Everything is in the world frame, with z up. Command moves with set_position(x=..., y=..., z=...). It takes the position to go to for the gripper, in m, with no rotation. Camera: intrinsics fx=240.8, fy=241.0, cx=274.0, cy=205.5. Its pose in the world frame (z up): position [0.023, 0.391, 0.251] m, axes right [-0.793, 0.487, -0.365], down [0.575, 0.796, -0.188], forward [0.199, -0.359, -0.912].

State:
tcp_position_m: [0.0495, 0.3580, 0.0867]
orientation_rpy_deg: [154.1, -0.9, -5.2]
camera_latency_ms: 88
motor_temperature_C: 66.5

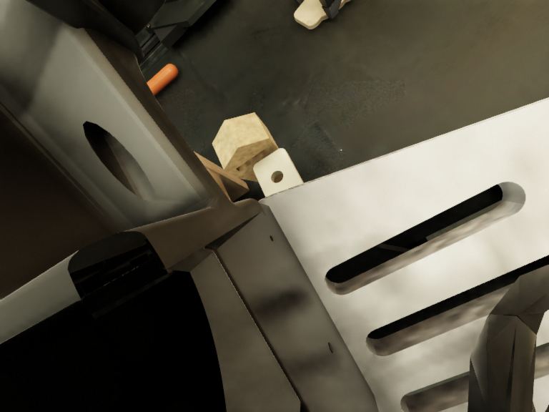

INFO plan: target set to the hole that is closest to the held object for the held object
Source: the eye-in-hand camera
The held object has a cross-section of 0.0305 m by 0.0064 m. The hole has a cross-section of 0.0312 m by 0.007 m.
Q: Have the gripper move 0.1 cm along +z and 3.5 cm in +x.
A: set_position(x=0.0845, y=0.3580, z=0.0877)
